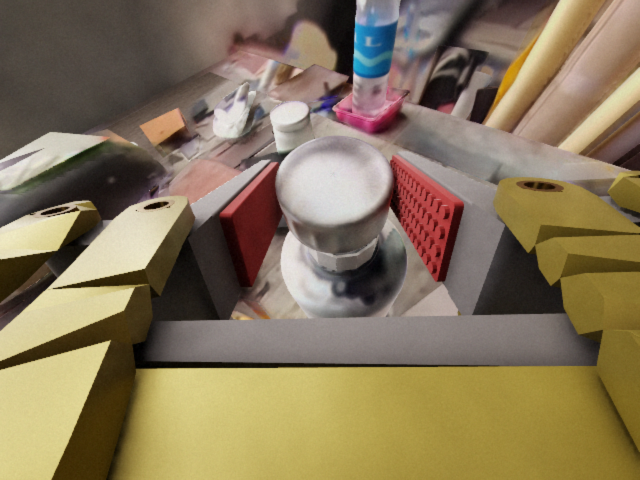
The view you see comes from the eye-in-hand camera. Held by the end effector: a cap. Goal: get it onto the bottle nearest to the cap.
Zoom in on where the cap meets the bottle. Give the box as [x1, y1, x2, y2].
[240, 150, 440, 350]
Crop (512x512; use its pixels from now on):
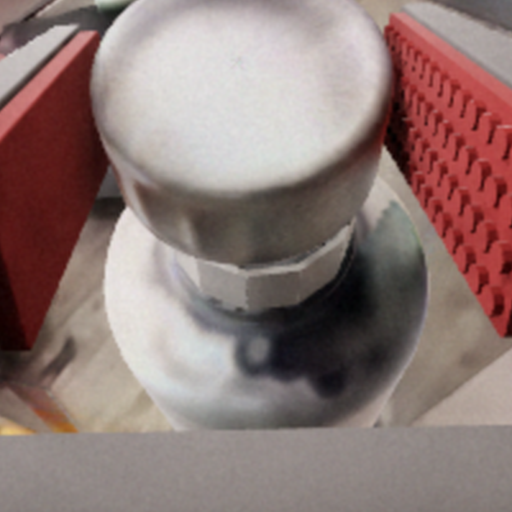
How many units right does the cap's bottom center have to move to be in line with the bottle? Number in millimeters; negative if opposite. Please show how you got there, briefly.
Bottom at [244, 146], bottle at [258, 189]
Gap along the axis ≈ 19.0 mm
Pushed straight on, it lands at [247, 203]
Its miss has a component of 12.1 px left
Scale that way ≈ 4.72 px/mm
Offset = 12.1 / 4.72 = 2.6 mm
So: 2.6
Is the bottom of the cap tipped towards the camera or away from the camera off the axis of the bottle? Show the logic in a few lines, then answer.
Bottom at [244, 146]
20 mm back along its center line: [241, 72]
If it were straight, that would be at [240, 64]
The difference has a component of 7.5 px towards the camera
At about 4.6 px/mm, that's 7.5 / 4.6 = 1.6 mm
Its top leans asin(1.6 / 20) = 5° that way, so its bottom points away from the camera
So: away
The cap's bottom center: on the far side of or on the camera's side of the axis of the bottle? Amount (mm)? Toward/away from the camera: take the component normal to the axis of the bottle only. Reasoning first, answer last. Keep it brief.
Bottom at [244, 146], bottle at [258, 189]
Gap along the axis ≈ 19.0 mm
Pushed straight on, it lands at [247, 203]
Its miss has a component of 14.4 px towards the camera
Scale that way ≈ 3.88 px/mm
Offset = 14.4 / 3.88 = 3.7 mm
So: camera's side, 3.7 mm
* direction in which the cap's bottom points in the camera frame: [0.08, 0.45, 0.89]
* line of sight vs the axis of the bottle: 35°
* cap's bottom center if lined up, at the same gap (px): [257, 130]
